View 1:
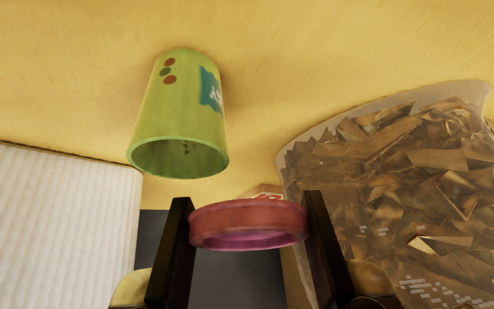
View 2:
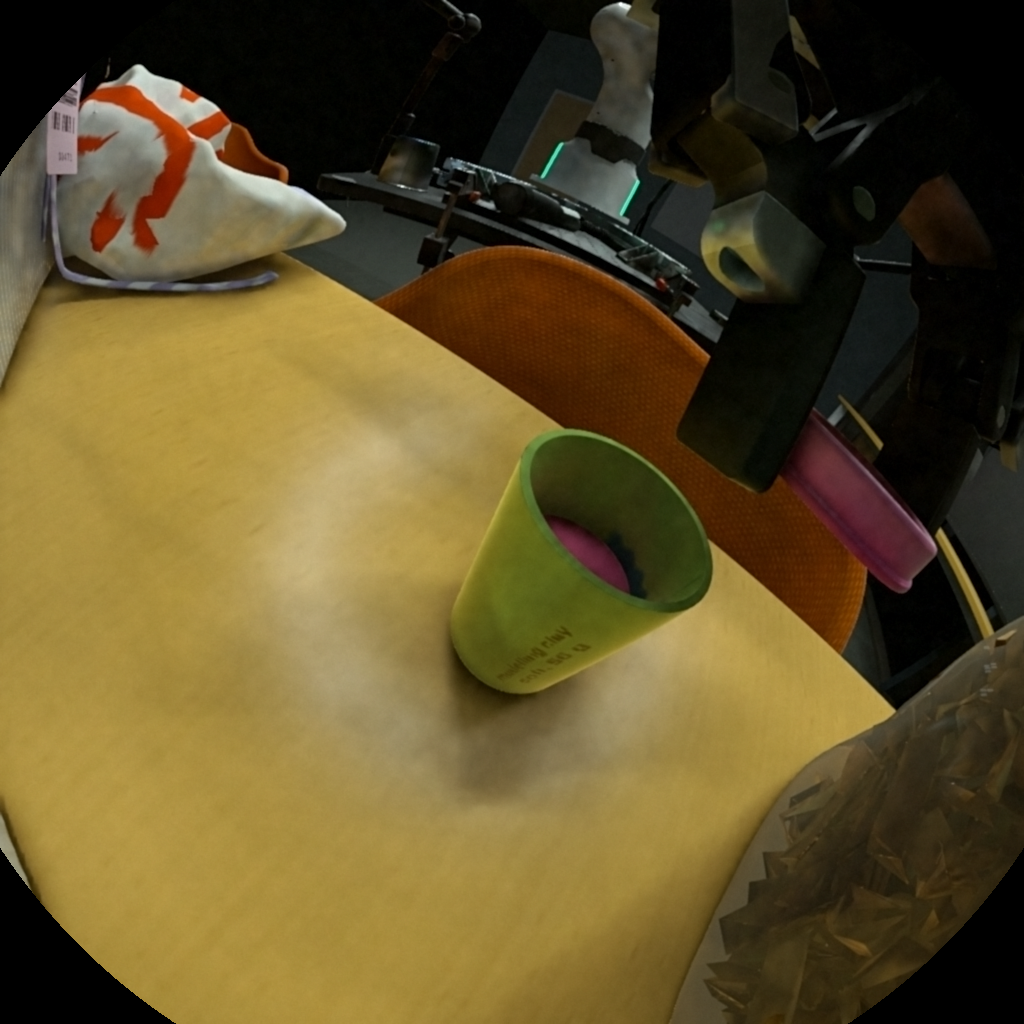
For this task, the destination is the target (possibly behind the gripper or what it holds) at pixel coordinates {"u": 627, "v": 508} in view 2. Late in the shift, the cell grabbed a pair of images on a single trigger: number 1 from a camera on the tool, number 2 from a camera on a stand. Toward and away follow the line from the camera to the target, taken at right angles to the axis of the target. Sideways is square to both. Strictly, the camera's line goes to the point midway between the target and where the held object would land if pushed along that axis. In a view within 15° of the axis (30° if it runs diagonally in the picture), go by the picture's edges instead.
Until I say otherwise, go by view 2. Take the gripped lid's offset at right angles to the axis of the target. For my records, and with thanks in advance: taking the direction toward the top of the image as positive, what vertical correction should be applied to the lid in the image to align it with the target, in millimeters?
+24.7 mm
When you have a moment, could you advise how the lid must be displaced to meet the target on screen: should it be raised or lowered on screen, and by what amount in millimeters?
Raised, 24.7 mm
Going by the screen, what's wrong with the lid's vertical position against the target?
It's low
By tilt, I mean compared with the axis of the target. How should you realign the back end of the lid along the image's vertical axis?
Tilt it down
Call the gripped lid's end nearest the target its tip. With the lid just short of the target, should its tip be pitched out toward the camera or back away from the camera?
Back away from the camera
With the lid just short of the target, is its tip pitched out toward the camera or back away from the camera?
Out toward the camera
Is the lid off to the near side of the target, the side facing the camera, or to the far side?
far
